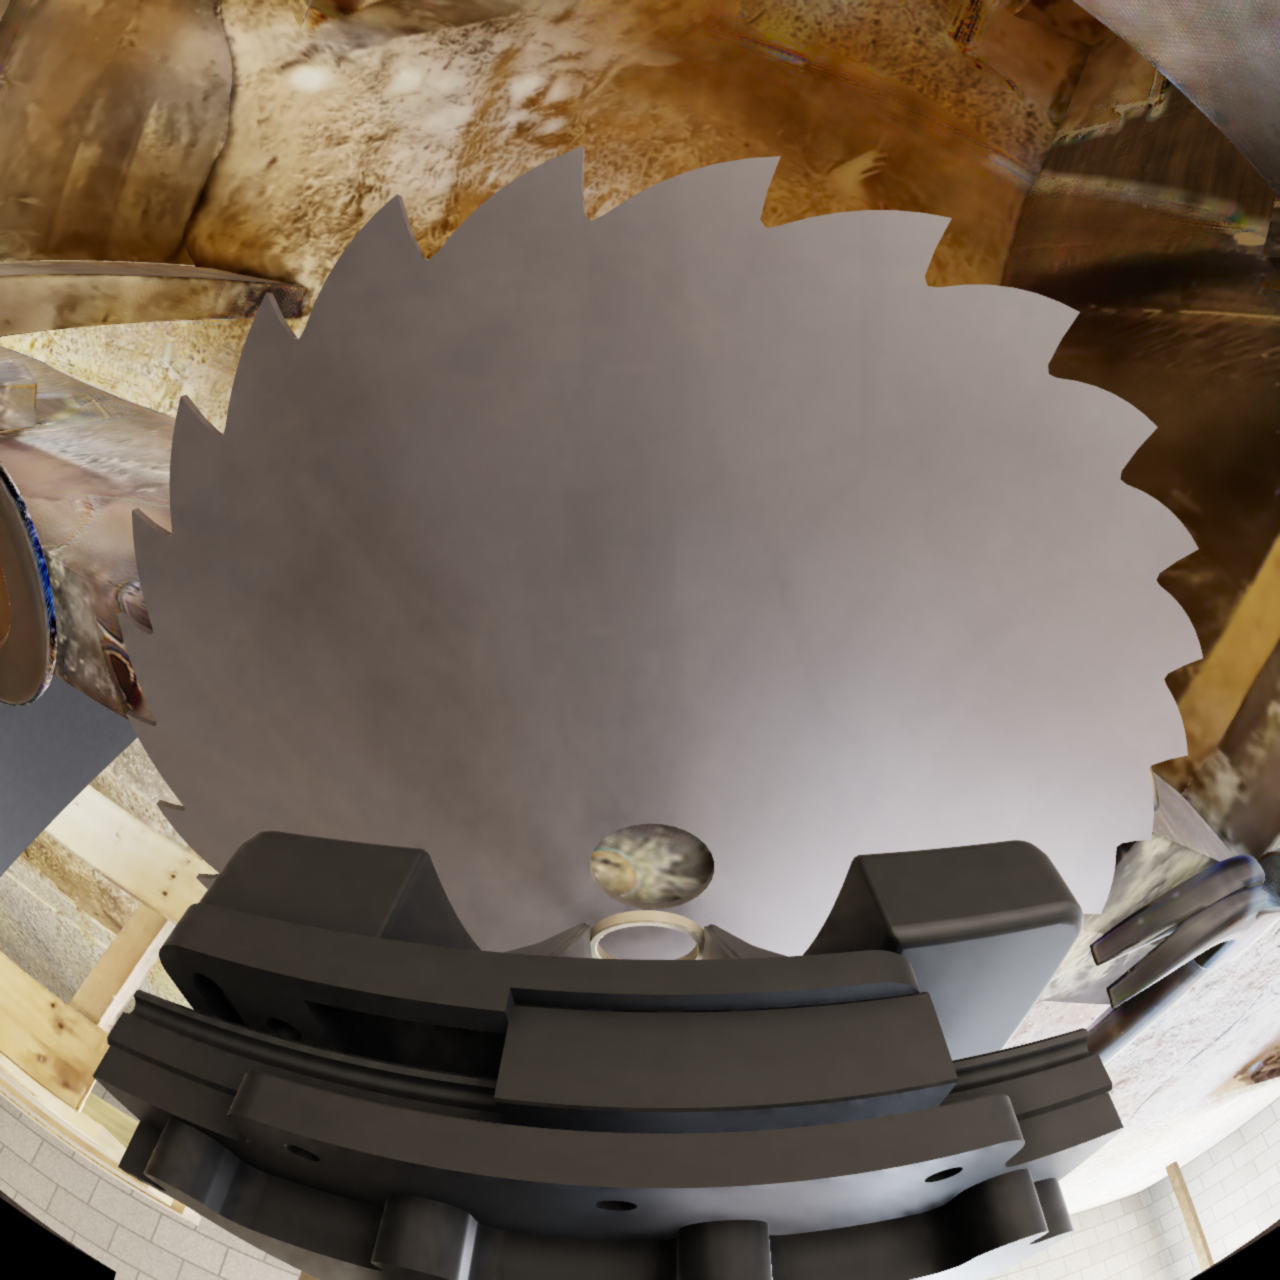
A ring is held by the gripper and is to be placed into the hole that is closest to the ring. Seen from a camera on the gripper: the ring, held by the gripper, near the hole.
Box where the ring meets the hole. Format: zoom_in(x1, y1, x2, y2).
zoom_in(540, 710, 820, 990)
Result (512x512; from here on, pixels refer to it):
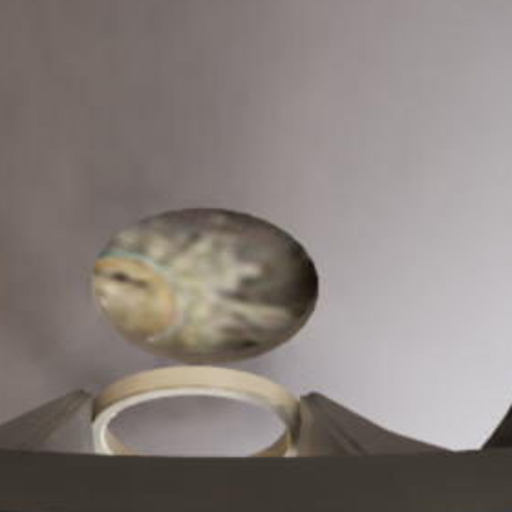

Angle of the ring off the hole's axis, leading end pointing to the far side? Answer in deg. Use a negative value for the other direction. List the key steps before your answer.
If it were straight, the ring would be seen about 52° from end-on
It's seen about 60° from end-on
Its rear end leans 60 - 52 = 8° to the far side, so its leading end points to the near side
=> -8

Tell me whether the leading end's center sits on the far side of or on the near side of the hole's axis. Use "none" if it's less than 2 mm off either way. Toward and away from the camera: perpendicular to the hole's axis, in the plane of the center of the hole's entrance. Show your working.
Leading end at (196, 421), hole at (205, 291)
Gap along the axis ≈ 7.1 mm
Pushed straight in, it lands at (197, 384)
Its miss has a component of 92.7 px to the far side
Scale that way ≈ 4.67 px/mm
Offset = 92.7 / 4.67 = 19.9 mm
=> far side

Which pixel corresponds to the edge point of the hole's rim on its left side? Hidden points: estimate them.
(90, 286)

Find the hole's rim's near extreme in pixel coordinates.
(208, 207)

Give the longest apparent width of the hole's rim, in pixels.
227 px

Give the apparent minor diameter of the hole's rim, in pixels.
155 px

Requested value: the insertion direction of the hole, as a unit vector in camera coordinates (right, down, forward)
[0.04, -0.42, 0.91]
